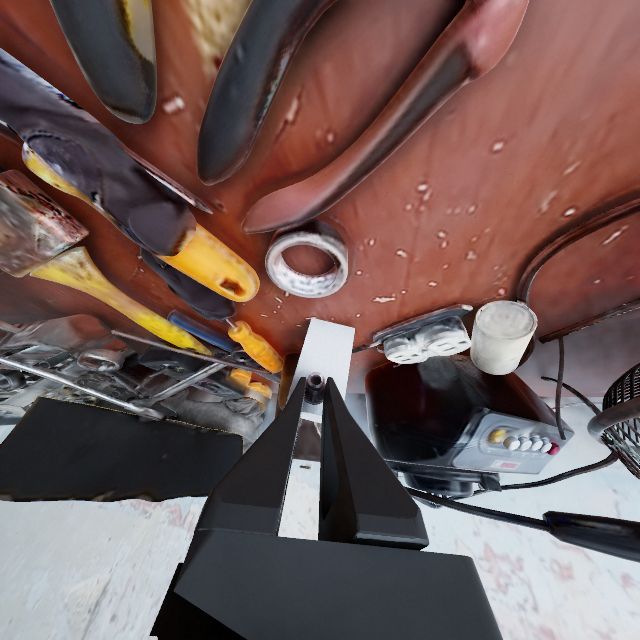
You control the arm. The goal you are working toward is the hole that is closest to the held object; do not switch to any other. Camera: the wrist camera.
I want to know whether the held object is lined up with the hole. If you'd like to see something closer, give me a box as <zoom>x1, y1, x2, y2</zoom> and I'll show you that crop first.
<zoom>260, 360, 360, 460</zoom>
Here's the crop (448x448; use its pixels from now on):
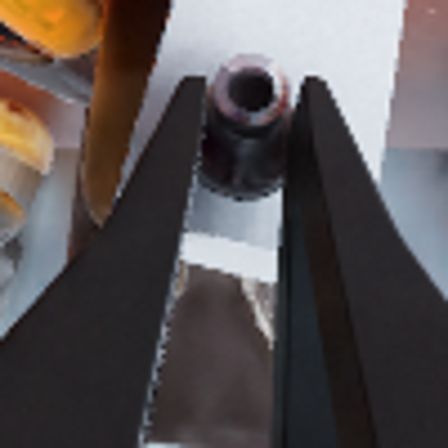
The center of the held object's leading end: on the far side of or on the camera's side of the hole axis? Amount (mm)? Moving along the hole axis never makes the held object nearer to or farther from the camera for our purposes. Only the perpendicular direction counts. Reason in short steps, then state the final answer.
Leading end at (241, 146), hole at (241, 140)
Gap along the axis ≈ 3.2 mm
Pushed straight in, it lands at (239, 151)
Its miss has a component of 11.6 px towards the camera
Scale that way ≈ 6.58 px/mm
Offset = 11.6 / 6.58 = 1.8 mm
=> Camera's side, 1.8 mm
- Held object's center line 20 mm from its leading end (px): (253, 101)
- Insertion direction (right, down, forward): [-0.10, 0.55, 0.83]
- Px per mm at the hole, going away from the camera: 6.5
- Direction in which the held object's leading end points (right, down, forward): [-0.10, 0.58, 0.81]
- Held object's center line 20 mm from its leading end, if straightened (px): (252, 106)
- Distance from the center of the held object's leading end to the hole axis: 1.8 mm
